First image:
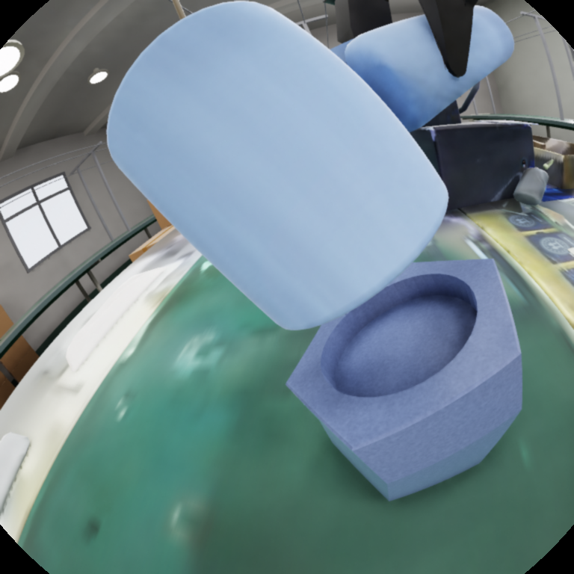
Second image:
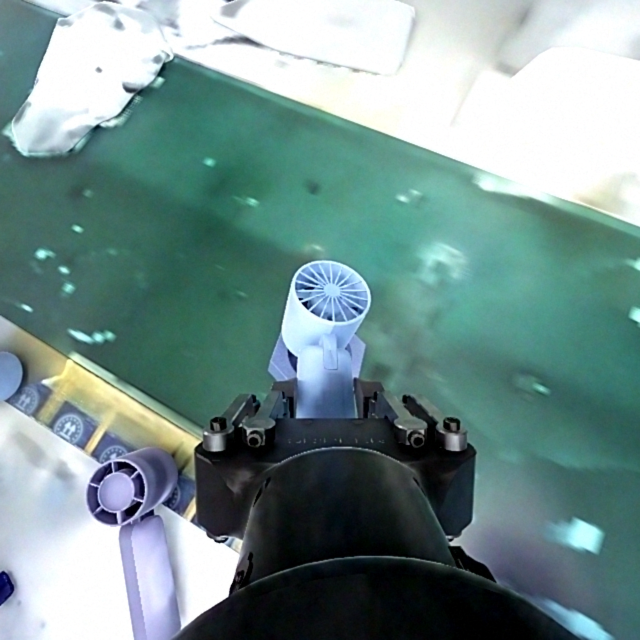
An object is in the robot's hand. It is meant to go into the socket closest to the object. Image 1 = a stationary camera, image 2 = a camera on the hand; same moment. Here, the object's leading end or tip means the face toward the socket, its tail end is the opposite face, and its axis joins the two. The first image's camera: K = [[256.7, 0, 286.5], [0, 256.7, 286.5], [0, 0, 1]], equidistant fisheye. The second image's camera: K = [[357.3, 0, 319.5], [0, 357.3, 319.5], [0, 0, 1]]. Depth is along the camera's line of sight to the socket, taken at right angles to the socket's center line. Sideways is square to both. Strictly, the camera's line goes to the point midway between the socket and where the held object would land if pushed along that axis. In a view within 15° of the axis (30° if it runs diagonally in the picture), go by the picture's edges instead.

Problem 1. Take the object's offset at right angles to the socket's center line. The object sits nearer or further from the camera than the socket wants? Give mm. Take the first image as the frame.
Nearer, 11 mm.
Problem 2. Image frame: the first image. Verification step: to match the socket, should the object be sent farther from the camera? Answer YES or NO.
YES
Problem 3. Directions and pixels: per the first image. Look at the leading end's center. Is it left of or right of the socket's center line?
right
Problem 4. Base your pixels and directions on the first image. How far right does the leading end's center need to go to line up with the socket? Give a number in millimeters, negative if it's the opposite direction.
-1
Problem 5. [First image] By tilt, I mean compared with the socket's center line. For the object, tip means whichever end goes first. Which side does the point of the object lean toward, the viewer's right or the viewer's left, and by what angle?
The viewer's right, 8°
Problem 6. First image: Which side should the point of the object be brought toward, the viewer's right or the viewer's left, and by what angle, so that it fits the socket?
The viewer's left, 8°
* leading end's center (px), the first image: [356, 249]
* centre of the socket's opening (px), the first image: [393, 325]
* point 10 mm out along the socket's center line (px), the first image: [380, 301]
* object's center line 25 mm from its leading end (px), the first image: [286, 171]
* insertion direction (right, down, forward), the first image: [0.57, 0.79, 0.24]
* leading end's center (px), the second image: [314, 334]
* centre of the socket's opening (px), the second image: [320, 352]
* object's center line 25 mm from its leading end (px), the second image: [321, 316]
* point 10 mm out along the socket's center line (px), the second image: [322, 348]
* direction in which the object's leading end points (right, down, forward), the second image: [-0.23, 0.56, 0.80]
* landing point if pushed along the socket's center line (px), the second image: [307, 349]
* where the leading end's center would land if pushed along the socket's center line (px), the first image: [407, 341]
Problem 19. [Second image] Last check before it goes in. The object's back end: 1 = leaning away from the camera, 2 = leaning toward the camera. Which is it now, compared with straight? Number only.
1
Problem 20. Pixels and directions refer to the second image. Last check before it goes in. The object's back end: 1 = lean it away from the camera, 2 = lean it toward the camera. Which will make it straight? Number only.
2
